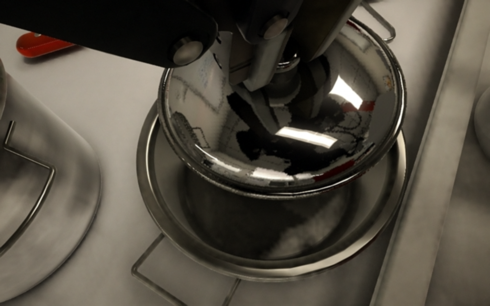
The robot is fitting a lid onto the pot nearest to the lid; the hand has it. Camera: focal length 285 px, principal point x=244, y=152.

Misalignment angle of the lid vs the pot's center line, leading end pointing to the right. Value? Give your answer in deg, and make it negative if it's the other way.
0.9

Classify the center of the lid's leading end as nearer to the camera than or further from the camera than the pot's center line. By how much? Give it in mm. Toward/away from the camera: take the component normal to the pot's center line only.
Further, 21.9 mm

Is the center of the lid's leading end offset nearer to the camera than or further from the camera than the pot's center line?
Further
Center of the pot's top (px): x=266, y=135
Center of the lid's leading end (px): x=276, y=85
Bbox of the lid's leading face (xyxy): [159, 5, 404, 201]
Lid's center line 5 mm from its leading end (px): x=276, y=76
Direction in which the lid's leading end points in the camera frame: [0.09, 0.45, 0.89]
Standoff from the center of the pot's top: 2.6 mm
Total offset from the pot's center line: 22.2 mm
